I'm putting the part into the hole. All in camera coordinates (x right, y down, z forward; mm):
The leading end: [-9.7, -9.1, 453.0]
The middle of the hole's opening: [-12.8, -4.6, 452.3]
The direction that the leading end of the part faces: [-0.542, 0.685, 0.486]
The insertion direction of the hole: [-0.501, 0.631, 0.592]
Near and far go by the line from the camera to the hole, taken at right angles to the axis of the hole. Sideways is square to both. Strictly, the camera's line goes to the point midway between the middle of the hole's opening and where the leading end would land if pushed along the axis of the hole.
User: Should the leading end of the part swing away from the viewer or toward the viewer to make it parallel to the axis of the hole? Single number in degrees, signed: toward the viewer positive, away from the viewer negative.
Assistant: -7
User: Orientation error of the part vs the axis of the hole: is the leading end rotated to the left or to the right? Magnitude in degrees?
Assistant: 0°
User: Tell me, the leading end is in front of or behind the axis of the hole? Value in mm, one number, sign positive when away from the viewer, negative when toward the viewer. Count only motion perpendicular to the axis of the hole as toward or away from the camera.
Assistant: +3.8
